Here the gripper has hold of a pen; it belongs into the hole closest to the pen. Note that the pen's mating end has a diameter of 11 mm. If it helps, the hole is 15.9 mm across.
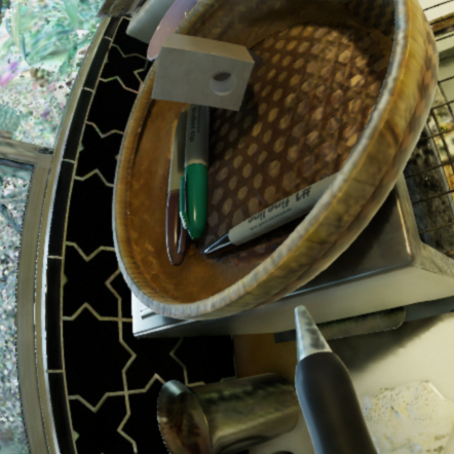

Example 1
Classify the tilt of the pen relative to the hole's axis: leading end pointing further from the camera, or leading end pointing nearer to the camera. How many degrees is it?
6.2 degrees further
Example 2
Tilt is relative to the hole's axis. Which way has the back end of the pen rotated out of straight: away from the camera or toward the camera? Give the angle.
Toward the camera, 6.2°
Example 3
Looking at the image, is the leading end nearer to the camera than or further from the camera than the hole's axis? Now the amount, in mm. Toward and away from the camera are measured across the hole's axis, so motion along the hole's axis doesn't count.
6 mm further
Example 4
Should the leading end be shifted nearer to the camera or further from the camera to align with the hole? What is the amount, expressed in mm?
6 mm nearer
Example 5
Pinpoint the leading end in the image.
(300, 309)
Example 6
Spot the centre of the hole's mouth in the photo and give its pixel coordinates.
(223, 83)
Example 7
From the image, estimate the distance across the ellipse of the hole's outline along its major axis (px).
27
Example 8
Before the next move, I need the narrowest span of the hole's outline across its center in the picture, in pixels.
24
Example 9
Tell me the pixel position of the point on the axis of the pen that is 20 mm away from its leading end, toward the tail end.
(324, 385)
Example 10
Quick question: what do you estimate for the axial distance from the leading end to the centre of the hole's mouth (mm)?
158
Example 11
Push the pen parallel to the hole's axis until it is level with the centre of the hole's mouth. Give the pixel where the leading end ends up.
(235, 88)
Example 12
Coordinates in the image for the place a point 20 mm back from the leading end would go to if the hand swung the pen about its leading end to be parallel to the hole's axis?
(325, 389)
